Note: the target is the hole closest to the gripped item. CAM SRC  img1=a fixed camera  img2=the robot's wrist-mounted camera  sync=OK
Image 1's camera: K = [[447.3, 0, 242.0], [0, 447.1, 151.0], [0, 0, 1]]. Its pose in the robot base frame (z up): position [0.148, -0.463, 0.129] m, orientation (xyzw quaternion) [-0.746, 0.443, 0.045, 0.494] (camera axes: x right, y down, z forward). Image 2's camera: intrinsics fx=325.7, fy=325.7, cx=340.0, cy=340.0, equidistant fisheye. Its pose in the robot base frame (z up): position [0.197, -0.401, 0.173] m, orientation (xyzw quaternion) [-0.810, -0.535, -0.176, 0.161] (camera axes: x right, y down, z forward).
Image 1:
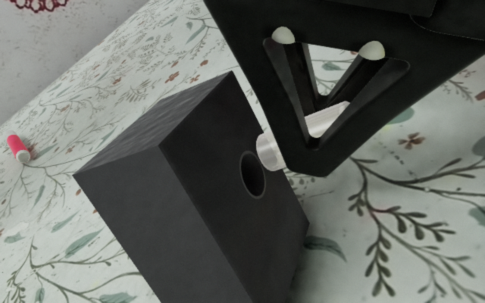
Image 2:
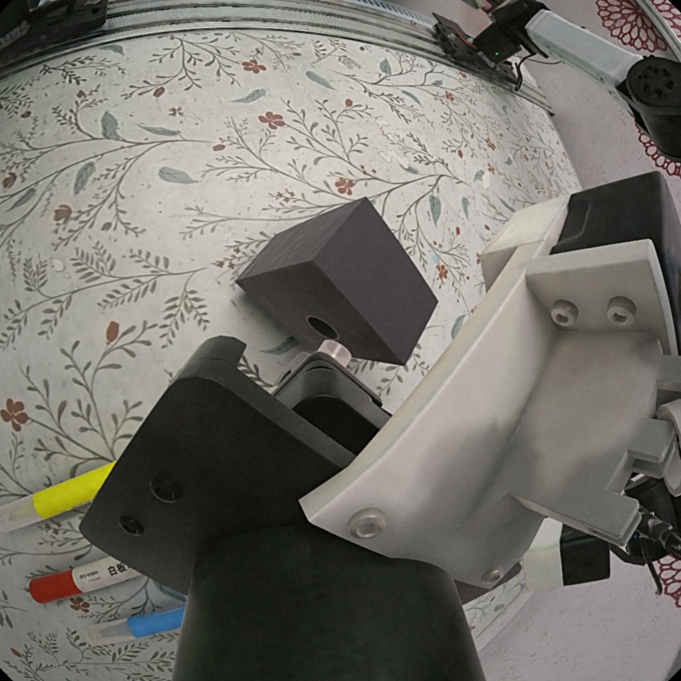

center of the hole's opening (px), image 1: (253, 174)
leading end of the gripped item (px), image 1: (267, 152)
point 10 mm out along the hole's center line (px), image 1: (276, 168)
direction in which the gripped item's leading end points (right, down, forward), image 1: [-0.78, 0.30, 0.55]
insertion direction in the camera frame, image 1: [-0.84, 0.25, 0.48]
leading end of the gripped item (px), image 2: (337, 349)
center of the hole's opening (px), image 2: (322, 328)
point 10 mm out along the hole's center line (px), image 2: (310, 345)
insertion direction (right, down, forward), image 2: [0.52, -0.79, 0.33]
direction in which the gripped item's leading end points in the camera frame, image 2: [0.49, -0.76, 0.43]
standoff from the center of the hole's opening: 3 mm
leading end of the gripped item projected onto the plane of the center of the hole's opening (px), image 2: (340, 344)
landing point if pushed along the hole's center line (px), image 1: (261, 154)
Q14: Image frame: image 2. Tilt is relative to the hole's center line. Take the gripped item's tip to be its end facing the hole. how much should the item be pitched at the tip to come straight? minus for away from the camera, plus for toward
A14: +5.9°
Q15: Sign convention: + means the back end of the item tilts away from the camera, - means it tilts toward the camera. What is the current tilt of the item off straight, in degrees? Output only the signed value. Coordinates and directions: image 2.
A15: -5.9
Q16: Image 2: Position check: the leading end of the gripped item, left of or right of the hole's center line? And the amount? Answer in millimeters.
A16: 11 mm right
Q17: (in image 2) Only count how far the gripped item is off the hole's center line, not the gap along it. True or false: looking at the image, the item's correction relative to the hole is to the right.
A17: False
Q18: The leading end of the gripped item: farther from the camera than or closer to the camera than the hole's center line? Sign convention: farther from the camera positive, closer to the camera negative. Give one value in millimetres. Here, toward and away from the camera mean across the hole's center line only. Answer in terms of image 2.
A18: +5
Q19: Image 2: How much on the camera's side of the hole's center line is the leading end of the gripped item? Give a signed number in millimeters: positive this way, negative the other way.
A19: -5
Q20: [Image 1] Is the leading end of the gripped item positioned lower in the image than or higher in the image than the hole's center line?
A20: higher
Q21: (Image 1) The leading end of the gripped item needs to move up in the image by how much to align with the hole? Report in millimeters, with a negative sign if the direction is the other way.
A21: -7
